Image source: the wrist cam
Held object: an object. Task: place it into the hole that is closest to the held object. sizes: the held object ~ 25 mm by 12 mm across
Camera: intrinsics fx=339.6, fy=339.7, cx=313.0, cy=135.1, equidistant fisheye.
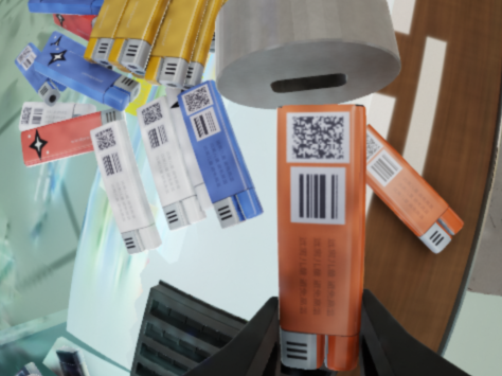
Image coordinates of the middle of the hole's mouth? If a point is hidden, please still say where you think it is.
(309, 83)
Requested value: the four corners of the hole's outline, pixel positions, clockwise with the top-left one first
(268, 81), (348, 72), (346, 85), (274, 94)
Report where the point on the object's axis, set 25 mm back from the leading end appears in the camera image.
(321, 194)
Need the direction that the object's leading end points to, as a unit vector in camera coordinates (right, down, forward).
[0.00, -1.00, 0.03]
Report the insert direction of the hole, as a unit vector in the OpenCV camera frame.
[-0.11, -0.98, 0.19]
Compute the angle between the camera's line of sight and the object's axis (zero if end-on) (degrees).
84
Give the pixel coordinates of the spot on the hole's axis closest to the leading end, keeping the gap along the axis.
(313, 122)
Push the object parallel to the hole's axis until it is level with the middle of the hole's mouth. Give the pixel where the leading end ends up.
(316, 62)
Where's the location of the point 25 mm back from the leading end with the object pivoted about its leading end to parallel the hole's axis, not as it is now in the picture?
(331, 195)
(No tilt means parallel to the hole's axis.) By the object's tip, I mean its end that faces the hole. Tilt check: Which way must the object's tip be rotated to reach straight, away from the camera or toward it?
The tip must be rotated 10° away from the camera.
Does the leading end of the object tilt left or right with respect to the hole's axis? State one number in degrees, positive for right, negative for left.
7
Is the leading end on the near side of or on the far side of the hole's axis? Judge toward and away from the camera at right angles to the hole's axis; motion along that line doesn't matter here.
Near side
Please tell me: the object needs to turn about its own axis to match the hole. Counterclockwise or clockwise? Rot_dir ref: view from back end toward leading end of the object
Clockwise
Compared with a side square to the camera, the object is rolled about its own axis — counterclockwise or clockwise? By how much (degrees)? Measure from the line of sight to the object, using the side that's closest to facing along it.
10° counterclockwise
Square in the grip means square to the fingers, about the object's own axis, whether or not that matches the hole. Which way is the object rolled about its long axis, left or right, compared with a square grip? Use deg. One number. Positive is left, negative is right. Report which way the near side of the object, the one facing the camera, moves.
10
